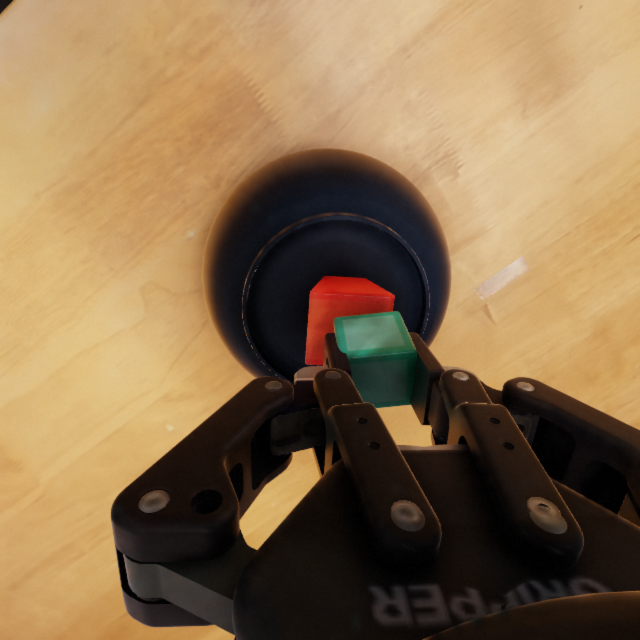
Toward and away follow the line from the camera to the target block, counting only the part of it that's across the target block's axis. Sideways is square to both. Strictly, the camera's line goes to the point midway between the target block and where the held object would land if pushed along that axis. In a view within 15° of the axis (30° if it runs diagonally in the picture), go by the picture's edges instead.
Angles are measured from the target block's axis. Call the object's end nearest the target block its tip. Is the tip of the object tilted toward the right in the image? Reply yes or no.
yes

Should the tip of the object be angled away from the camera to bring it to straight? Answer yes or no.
yes

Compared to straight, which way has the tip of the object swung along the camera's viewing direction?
Toward the camera

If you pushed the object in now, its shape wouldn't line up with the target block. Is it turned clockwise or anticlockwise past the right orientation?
It's turned anticlockwise past it.

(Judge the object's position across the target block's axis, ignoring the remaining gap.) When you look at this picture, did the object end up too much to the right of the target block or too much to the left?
right

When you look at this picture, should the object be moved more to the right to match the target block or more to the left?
left
